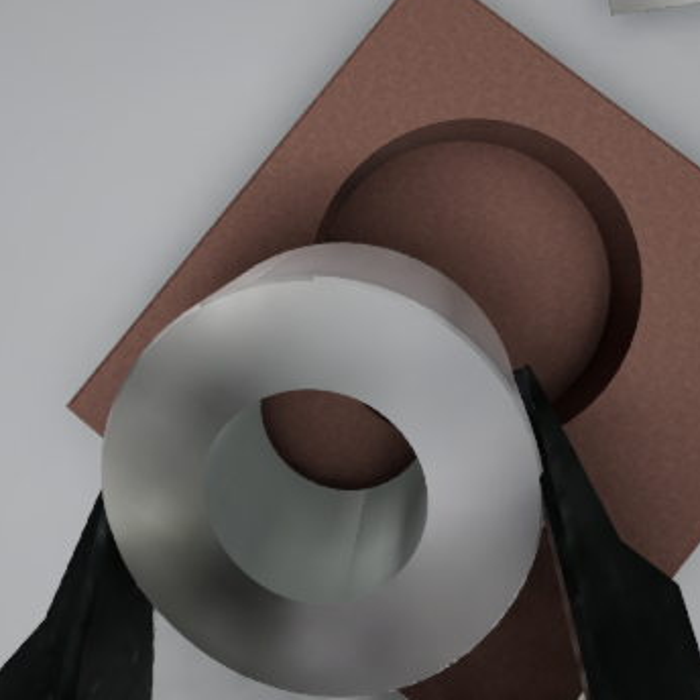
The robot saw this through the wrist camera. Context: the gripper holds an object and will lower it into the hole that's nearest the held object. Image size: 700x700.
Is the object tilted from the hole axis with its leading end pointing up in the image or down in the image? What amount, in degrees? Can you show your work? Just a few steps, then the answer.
Leading end at [344, 410]
30 mm back along its center line: [316, 489]
If it were straight, that would be at [331, 443]
The difference has a component of 47.9 px down in the image
At about 7.15 px/mm, that's 47.9 / 7.15 = 6.7 mm
Its back end leans asin(6.7 / 30) = 13° that way, so its leading end points up in the image
Final answer: Up, 13 deg

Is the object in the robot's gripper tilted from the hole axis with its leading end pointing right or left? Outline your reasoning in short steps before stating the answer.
Leading end at [344, 410]
30 mm back along its center line: [316, 489]
If it were straight, that would be at [331, 443]
The difference has a component of 15.6 px left
At about 7.01 px/mm, that's 15.6 / 7.01 = 2.2 mm
Its back end leans asin(2.2 / 30) = 4° that way, so its leading end points right
Final answer: Right

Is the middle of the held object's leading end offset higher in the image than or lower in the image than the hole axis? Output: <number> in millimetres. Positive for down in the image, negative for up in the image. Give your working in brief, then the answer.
Leading end at [344, 410], hole at [473, 281]
Gap along the axis ≈ 8.5 mm
Pushed straight in, it lands at [347, 403]
Its miss has a component of 122.6 px down in the image
Scale that way ≈ 5.09 px/mm
Offset = 122.6 / 5.09 = 24.1 mm
Final answer: 24.1

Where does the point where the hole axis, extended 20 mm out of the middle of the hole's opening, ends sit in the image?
[488, 277]

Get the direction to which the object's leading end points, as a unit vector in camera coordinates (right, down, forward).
[0.12, -0.17, 0.98]

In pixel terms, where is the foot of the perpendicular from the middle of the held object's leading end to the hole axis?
[479, 279]
